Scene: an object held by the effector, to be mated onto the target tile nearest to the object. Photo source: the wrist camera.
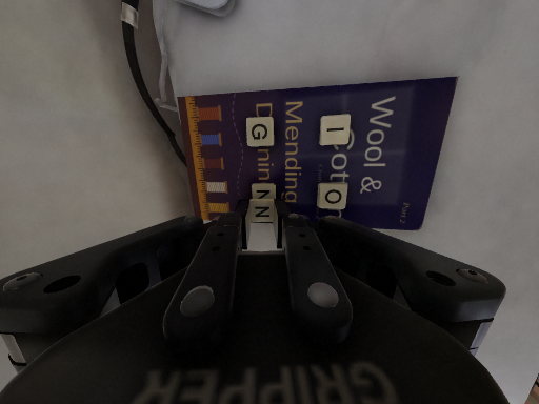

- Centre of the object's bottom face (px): [262, 209]
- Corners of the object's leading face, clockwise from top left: [249, 198], [274, 198], [273, 219], [250, 219]
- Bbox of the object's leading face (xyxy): [249, 198, 274, 219]
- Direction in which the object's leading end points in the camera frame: [-0.05, -0.45, 0.89]
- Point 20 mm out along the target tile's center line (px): [257, 202]
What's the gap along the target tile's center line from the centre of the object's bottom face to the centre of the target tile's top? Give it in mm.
Hard to tell at this size: probably 0 to 9 mm. A closer look would help.
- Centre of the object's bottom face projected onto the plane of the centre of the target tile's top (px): [263, 207]
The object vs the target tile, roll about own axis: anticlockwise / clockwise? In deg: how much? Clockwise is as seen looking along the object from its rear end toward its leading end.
Clockwise, 3°
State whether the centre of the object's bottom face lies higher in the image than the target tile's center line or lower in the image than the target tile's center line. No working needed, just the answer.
Lower
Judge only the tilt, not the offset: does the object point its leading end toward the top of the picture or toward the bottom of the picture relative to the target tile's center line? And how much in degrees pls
Unclear from this view: somewhere between 37° up and 3° up. A closer look or another angle would help.
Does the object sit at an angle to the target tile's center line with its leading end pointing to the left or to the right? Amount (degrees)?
Hard to tell from this view: somewhere between 41° left and 7° left. A closer look or another angle would help.
